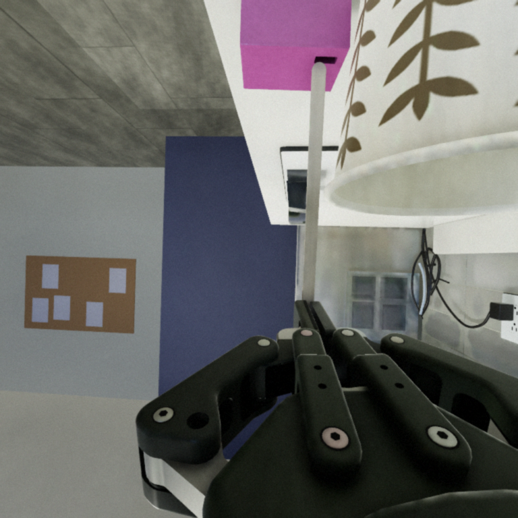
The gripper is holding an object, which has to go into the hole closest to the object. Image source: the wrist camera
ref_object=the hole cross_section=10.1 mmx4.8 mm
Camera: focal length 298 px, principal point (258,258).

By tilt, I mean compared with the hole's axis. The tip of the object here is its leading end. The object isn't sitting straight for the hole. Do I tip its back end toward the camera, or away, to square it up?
Toward
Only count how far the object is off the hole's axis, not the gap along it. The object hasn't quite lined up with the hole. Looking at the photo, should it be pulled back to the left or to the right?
It should be pulled back to the right.
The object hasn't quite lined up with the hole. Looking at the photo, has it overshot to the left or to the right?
It has overshot to the left.
